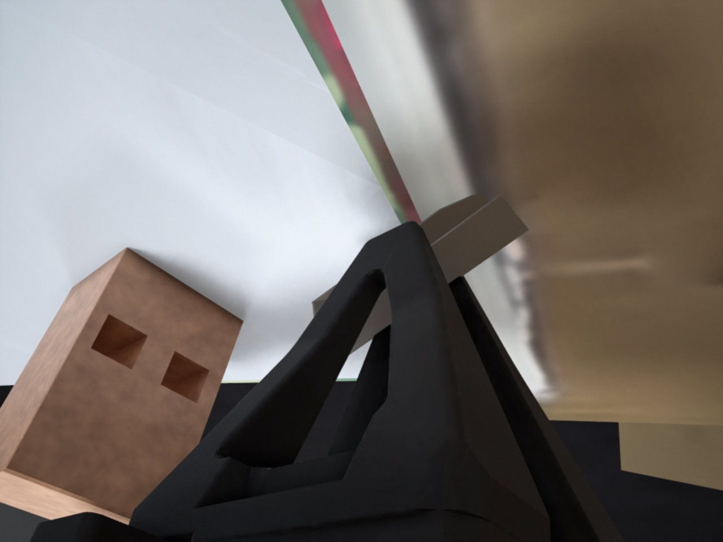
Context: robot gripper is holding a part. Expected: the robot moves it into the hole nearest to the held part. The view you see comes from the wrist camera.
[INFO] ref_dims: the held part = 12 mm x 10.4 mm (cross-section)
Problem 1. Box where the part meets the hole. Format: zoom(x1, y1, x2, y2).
zoom(110, 110, 530, 530)
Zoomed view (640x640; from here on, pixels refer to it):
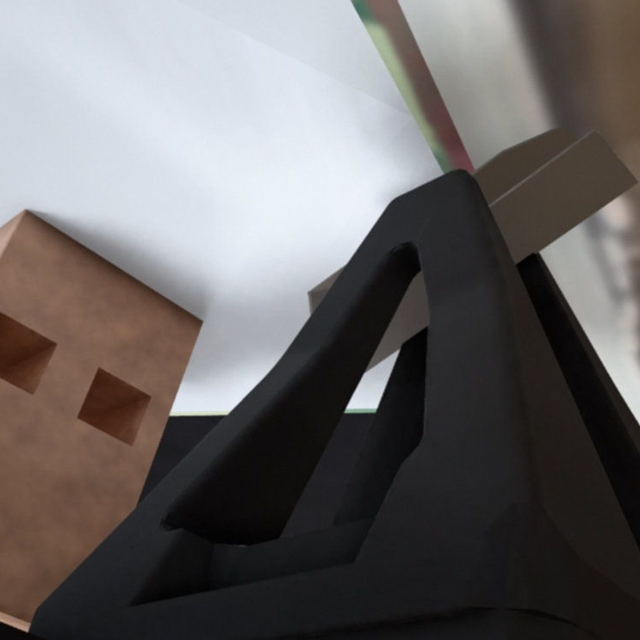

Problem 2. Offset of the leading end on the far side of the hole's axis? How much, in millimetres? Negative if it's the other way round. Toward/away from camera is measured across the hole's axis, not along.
3

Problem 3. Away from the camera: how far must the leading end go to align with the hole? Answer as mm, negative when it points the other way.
-3

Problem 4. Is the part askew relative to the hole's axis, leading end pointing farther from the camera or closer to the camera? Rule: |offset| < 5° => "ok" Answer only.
Closer

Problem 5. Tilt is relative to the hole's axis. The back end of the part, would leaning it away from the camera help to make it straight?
No

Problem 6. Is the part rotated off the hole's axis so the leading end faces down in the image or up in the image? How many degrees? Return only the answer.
14° down

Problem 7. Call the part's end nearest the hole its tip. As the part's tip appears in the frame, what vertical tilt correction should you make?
Tip tilted up

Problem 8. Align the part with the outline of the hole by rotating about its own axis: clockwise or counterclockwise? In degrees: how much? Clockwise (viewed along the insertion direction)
1° clockwise

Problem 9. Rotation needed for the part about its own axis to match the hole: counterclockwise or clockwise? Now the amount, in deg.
1° clockwise
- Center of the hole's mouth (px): (115, 406)
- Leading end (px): (334, 333)
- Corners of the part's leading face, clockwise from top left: (307, 292), (356, 330), (362, 375), (311, 337)
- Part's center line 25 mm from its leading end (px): (458, 245)
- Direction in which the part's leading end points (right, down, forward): [-0.76, 0.56, 0.32]
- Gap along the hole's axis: 62 mm
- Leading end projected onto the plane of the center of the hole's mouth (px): (129, 409)
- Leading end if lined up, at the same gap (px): (319, 328)
